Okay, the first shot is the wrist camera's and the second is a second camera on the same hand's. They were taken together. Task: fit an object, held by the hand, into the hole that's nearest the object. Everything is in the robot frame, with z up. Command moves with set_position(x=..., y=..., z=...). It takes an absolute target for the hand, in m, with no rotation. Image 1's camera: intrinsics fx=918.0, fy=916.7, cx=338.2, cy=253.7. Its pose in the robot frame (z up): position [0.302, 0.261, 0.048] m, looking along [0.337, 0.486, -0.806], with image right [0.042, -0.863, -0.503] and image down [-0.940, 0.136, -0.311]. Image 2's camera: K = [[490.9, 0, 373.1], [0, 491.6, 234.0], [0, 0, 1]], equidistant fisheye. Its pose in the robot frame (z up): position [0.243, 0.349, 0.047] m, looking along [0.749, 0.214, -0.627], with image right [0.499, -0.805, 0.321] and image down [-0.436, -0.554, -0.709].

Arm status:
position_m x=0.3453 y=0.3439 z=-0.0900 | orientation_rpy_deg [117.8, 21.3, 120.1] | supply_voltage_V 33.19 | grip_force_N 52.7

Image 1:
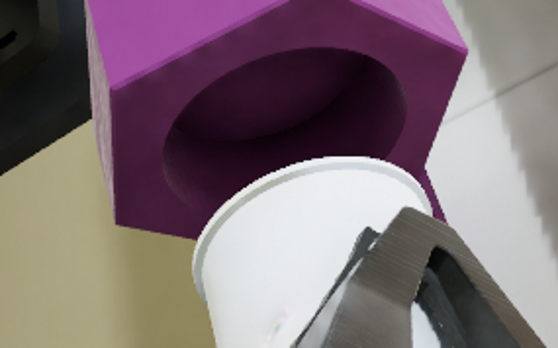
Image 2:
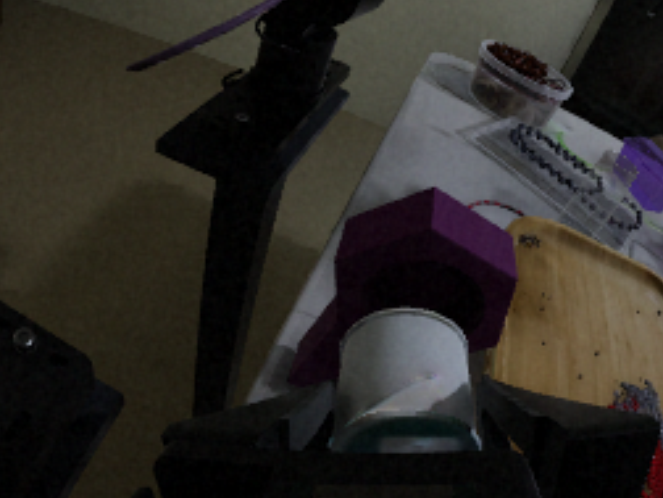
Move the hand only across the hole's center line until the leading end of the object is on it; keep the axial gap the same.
set_position(x=0.3469, y=0.3402, z=-0.0863)
